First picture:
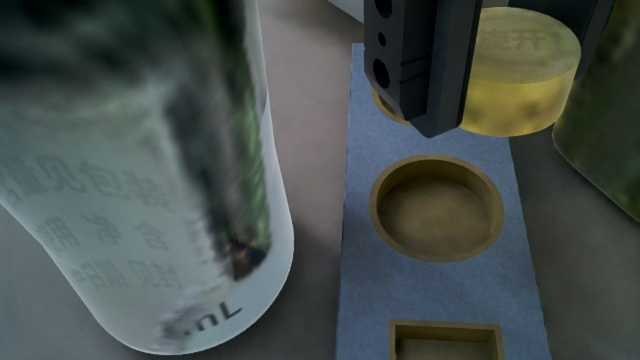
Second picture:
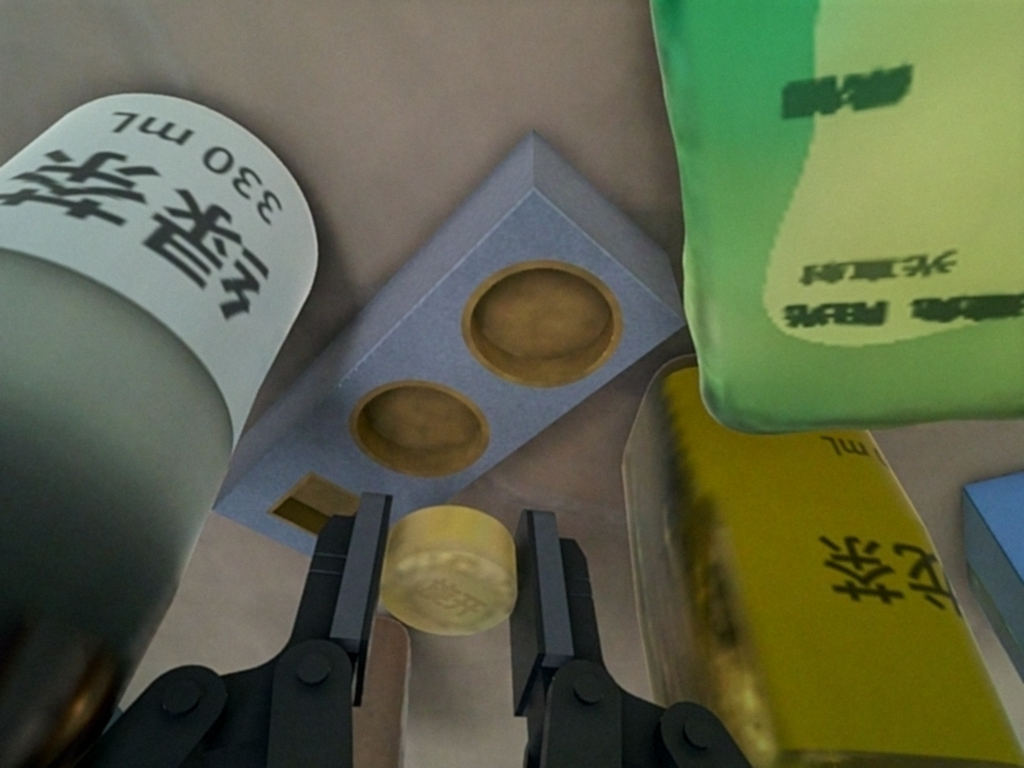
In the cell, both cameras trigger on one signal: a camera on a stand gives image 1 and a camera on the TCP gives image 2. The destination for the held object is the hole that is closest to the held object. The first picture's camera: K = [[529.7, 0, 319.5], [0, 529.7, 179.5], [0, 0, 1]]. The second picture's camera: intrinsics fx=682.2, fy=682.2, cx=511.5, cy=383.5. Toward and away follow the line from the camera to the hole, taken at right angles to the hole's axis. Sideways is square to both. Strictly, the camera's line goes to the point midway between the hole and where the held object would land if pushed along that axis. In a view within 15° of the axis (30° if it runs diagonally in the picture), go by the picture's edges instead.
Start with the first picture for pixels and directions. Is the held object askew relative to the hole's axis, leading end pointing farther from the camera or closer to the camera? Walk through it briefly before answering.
Leading end at x=494, y=95
10 mm back along its center line: x=503, y=59
If it were straight, that would be at x=505, y=61
The difference has a component of 1.8 px farther from the camera
At about 2.96 px/mm, that's 1.8 / 2.96 = 0.6 mm
Its back end leans asin(0.6 / 10) = 3° that way, so its leading end points closer to the camera
=> closer
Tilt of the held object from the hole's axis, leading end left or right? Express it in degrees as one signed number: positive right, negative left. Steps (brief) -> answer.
Leading end at x=494, y=95
10 mm back along its center line: x=503, y=59
If it were straight, that would be at x=505, y=61
The difference has a component of 2.3 px left
At about 4.8 px/mm, that's 2.3 / 4.8 = 0.5 mm
Its back end leans asin(0.5 / 10) = 3° that way, so its leading end points right
=> 3
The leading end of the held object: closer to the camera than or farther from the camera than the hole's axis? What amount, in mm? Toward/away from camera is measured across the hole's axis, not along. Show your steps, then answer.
The first picture: leading end at x=494, y=95, hole at x=435, y=204
The second picture: leading end at x=450, y=546, hole at x=419, y=432
Let g be the gap along the axis, d the offset away from the first picture's camera, and s the offset to the right in the first picture
s ≈ 7.2 mm
In the first picture it looks 27.7 mm out along the axis: 0.59 g + 0.81 d - 0.03 s = 27.7
In the second picture it looks 24.9 mm out along the axis: 0.72 g - 0.48 d + 0.5 s = 24.9
Solving: g = 35.4 mm, d = 8.7 mm
=> farther, 8.7 mm
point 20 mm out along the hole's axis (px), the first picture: x=446, y=158
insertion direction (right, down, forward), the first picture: [0.04, 0.61, 0.79]
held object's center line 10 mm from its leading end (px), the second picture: x=447, y=582
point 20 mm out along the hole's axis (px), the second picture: x=409, y=489
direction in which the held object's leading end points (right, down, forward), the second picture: [-0.01, -0.60, 0.80]
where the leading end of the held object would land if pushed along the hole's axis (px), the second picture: x=461, y=436
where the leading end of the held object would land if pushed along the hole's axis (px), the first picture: x=467, y=187
